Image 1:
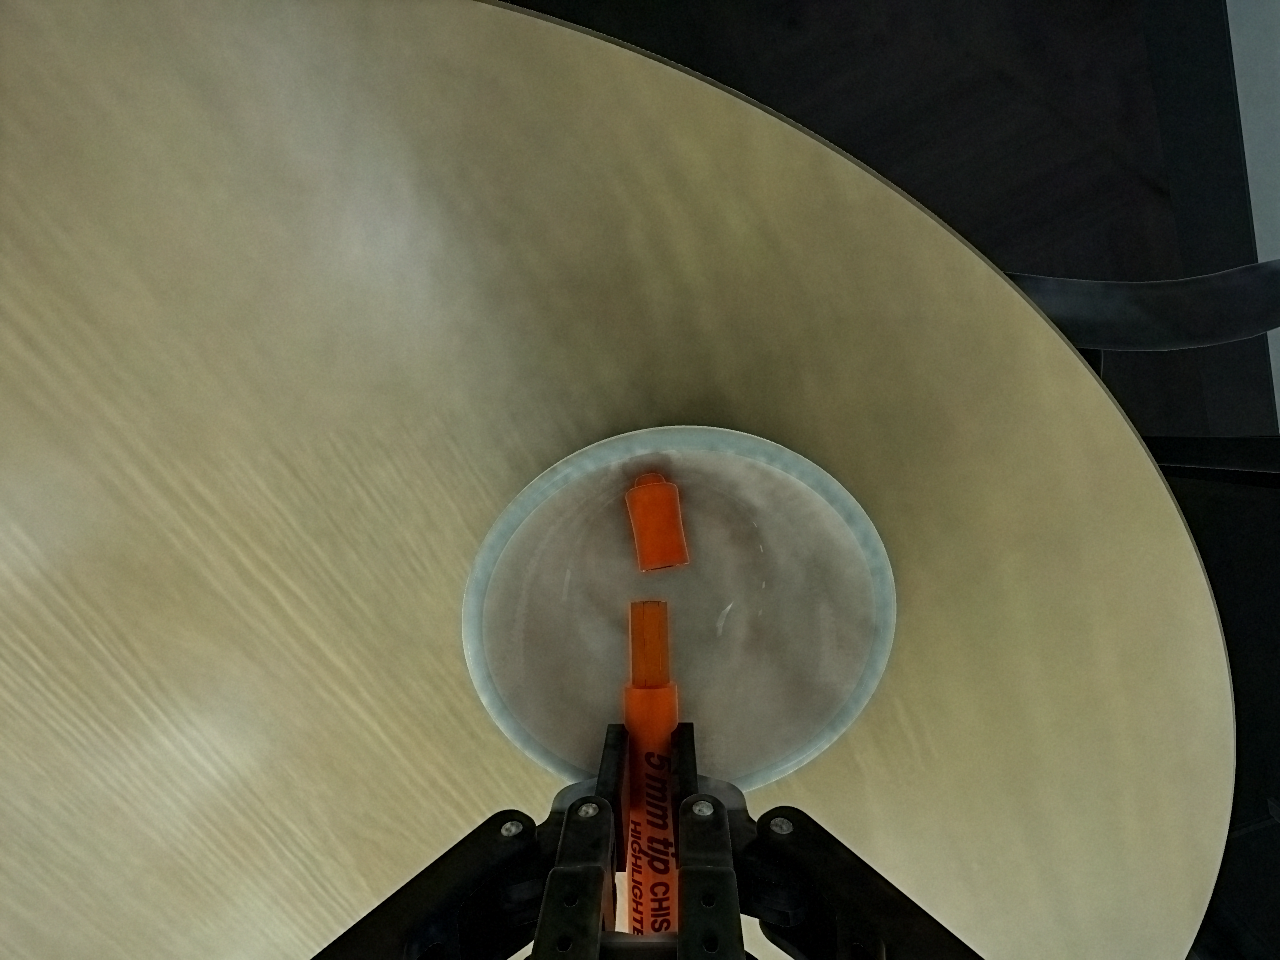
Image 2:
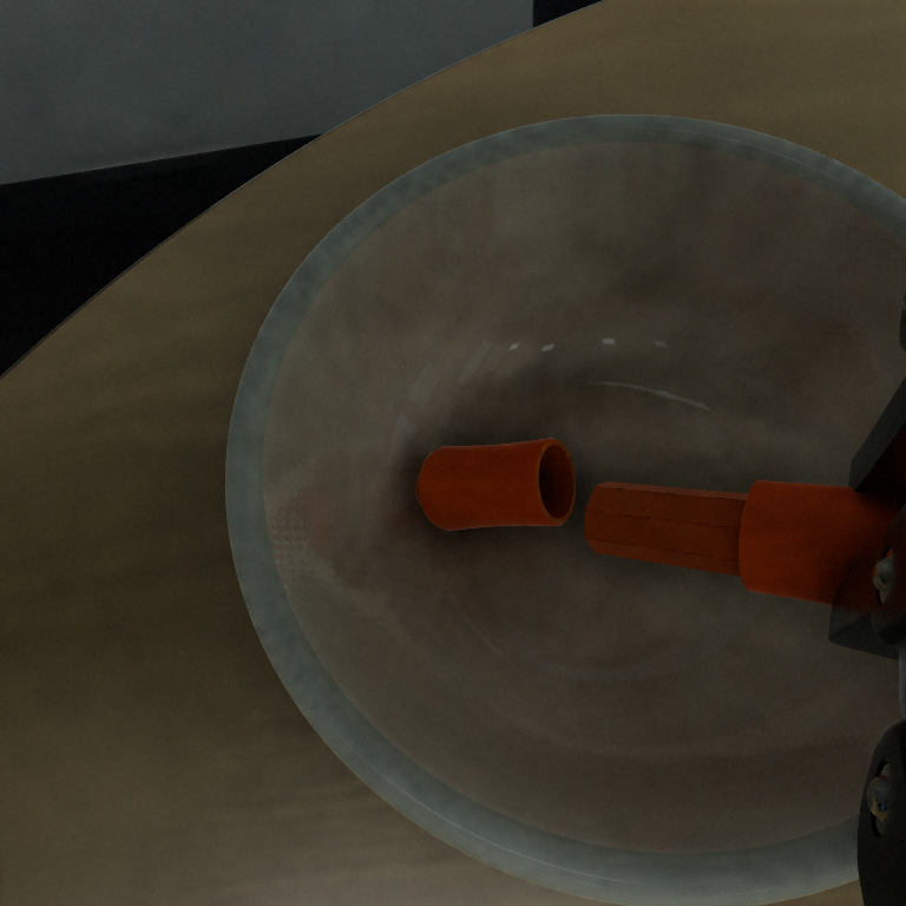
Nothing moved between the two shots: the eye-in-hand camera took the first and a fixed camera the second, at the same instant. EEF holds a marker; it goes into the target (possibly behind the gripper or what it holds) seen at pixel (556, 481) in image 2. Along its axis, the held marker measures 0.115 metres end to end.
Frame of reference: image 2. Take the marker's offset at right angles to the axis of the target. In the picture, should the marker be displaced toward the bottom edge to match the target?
No
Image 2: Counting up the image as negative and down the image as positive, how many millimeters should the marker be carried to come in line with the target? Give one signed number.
-7 mm
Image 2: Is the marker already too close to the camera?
Yes
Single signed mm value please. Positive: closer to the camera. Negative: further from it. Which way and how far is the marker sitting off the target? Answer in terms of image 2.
3
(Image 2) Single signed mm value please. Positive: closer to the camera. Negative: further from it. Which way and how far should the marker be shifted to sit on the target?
-3
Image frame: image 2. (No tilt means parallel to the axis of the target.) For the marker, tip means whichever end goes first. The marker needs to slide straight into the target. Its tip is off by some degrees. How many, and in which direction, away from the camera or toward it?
3 degrees, away from the camera.
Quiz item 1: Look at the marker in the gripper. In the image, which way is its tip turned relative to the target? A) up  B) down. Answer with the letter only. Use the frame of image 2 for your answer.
A
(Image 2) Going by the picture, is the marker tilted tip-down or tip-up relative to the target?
tip-up
